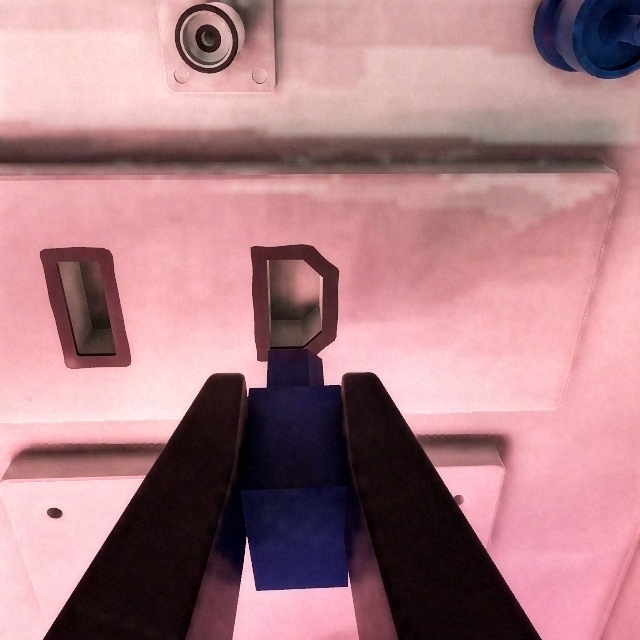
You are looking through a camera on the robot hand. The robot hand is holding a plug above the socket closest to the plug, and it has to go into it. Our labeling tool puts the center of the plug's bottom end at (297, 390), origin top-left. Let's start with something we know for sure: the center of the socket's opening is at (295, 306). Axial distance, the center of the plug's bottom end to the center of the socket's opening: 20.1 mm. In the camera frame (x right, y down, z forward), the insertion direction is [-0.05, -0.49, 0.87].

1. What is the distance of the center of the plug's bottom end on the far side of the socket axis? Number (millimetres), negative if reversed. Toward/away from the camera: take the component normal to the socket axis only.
4
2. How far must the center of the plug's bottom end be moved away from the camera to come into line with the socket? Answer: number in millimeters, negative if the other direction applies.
-4
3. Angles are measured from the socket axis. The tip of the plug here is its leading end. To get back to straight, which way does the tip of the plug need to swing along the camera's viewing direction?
Away from the camera
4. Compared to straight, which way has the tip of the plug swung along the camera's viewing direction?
Toward the camera
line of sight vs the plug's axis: 44 deg
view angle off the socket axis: 28 deg
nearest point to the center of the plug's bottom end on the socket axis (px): (297, 367)
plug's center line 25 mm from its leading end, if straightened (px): (300, 514)
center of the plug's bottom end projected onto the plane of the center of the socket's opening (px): (295, 326)
